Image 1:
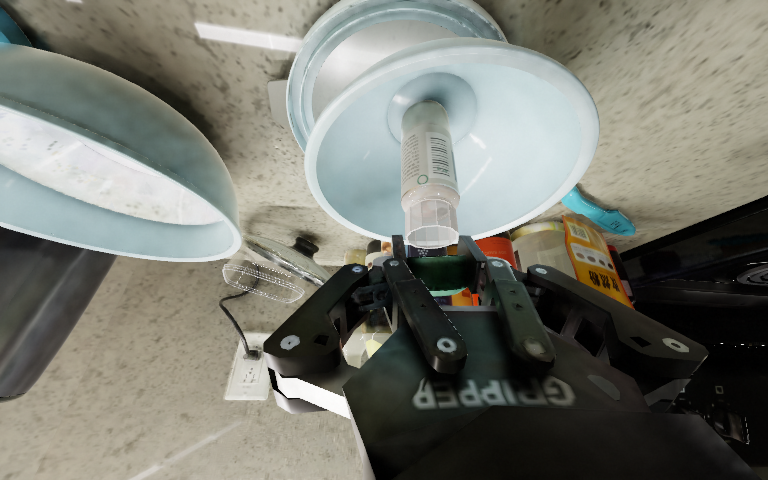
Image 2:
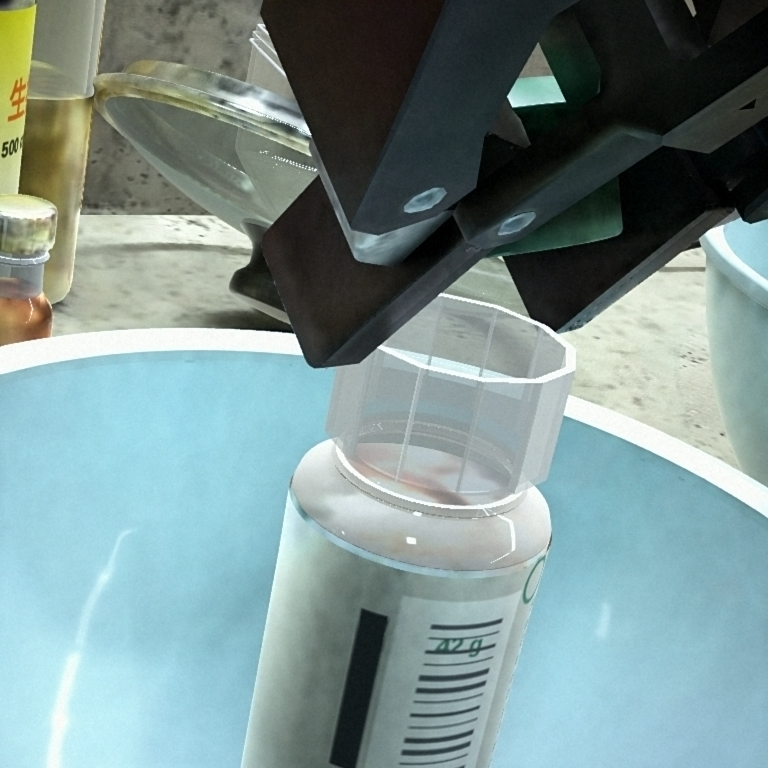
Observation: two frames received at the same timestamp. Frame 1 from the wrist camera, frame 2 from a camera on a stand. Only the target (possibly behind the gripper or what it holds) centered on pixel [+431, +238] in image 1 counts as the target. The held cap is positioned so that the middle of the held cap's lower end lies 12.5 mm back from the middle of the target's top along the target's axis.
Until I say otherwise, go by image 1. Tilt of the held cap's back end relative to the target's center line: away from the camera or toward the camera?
Away

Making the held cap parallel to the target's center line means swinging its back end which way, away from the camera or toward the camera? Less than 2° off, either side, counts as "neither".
Toward

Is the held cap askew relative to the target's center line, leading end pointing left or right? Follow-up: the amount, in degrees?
Left, 1°

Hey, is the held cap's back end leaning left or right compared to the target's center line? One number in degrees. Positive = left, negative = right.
-1

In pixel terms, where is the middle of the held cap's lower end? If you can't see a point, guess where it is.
(432,255)

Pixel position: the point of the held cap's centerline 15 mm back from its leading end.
(434,279)

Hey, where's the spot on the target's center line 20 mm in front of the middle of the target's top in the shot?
(433,267)

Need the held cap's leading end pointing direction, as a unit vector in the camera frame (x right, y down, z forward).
[-0.06, -1.00, 0.07]

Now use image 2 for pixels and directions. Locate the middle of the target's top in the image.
(462,334)

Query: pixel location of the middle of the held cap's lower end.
(482,253)

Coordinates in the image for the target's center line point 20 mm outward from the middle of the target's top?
(491,202)

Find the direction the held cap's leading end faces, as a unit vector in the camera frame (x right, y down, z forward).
[0.13, 0.98, 0.15]

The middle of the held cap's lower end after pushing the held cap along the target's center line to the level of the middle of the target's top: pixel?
(463,334)

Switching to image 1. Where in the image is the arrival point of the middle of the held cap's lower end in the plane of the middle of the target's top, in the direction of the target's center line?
(431,237)
